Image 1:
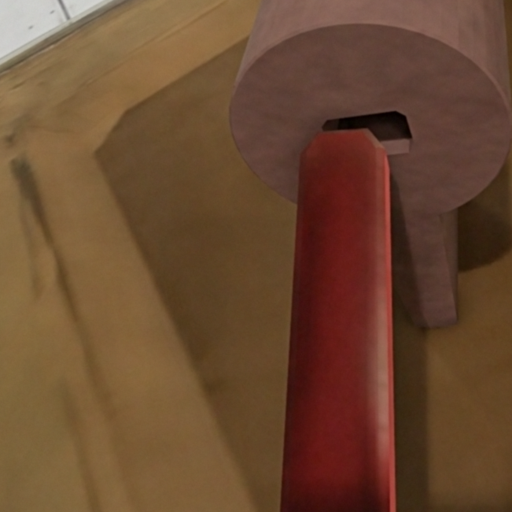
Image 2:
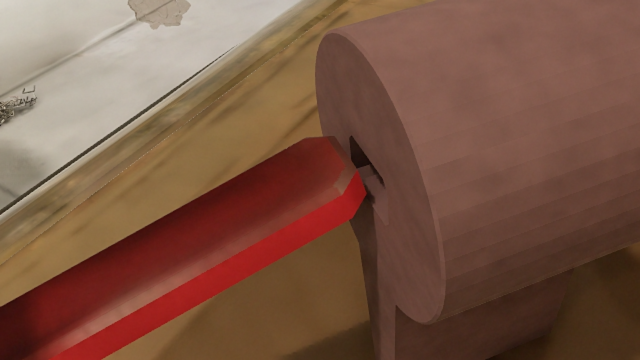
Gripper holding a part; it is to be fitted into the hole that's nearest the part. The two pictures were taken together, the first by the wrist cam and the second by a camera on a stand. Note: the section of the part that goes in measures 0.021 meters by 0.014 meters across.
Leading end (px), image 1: (345, 140)
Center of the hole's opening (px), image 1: (368, 136)
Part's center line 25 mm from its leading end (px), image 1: (343, 231)
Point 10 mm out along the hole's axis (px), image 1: (365, 165)
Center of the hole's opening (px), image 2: (368, 180)
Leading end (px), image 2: (350, 164)
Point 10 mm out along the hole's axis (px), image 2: (329, 193)
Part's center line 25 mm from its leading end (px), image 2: (259, 214)
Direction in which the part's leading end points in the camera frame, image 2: [0.88, -0.48, 0.04]
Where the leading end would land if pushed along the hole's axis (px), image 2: (359, 162)
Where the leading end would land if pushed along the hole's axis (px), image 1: (346, 134)
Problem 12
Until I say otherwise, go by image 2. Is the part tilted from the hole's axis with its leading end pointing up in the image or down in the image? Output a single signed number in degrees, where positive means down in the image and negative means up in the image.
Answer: -10.4
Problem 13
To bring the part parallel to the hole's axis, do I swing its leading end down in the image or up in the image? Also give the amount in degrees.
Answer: 10.4° down
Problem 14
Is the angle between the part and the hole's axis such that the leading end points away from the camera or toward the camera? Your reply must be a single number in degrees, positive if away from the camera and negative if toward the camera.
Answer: -8.8
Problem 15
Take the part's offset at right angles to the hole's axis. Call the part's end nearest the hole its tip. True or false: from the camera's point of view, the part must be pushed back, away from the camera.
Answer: False
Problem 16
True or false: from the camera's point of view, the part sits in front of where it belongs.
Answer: False
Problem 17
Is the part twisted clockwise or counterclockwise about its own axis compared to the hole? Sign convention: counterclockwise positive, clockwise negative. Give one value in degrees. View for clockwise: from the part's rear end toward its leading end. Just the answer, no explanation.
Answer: -7.7
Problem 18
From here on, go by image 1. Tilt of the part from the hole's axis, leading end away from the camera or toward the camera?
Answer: Toward
